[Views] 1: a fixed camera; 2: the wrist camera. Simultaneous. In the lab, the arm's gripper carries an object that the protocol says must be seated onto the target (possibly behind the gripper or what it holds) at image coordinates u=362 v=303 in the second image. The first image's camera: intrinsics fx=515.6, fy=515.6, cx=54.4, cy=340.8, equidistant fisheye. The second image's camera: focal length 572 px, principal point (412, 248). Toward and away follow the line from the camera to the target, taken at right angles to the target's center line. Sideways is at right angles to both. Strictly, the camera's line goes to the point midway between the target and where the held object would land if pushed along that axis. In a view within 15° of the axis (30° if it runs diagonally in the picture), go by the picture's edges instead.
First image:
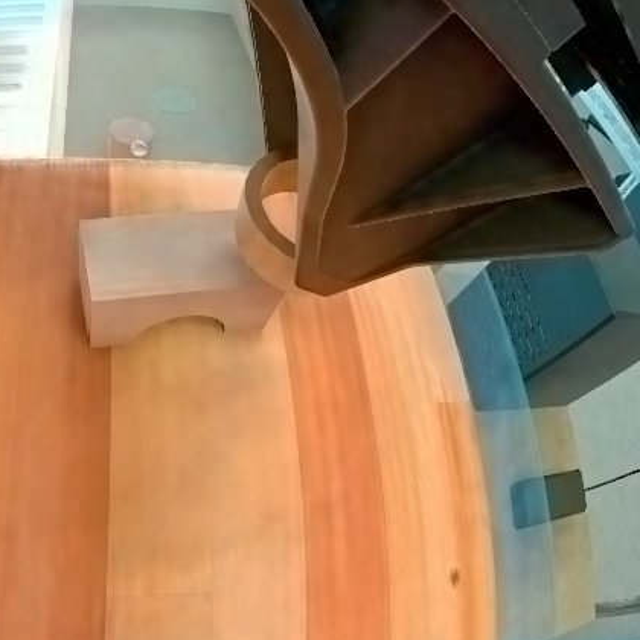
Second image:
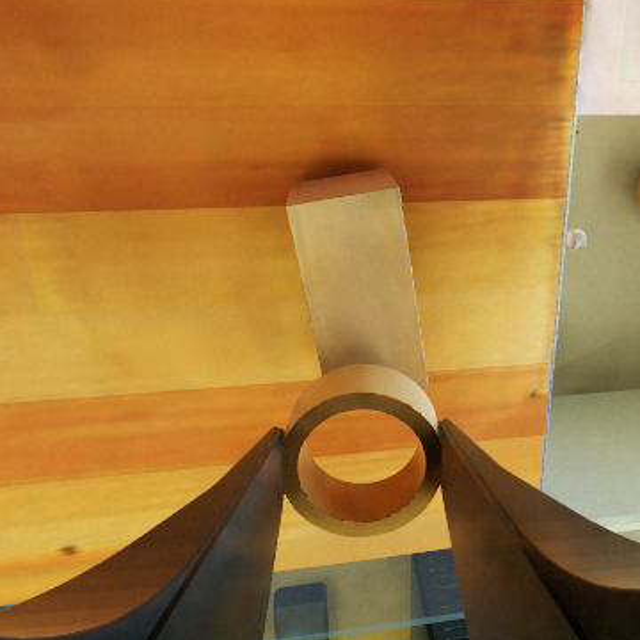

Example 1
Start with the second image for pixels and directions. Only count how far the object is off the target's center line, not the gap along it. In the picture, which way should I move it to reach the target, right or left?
right
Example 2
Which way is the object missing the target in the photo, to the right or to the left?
It's missing it to the left.
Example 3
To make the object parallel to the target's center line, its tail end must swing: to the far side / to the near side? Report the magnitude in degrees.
far side, 4°
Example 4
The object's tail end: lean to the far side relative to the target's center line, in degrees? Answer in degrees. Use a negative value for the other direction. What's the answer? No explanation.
-4
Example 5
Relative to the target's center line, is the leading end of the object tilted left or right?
right
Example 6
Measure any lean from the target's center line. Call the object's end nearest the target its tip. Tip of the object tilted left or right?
Right
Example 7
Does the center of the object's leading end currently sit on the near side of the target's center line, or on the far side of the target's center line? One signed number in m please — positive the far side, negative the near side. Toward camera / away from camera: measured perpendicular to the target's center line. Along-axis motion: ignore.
0.0316
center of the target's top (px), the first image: (185, 249)
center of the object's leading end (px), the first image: (300, 234)
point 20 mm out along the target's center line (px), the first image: (197, 203)
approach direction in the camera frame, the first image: [0.05, 0.45, 0.89]
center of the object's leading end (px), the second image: (363, 432)
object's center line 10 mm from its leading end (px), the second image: (362, 454)
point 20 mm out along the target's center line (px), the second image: (369, 336)
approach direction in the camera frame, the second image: [-0.16, -0.30, 0.94]
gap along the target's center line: 0.0117 m
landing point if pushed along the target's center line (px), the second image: (359, 408)
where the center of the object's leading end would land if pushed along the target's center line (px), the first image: (287, 258)
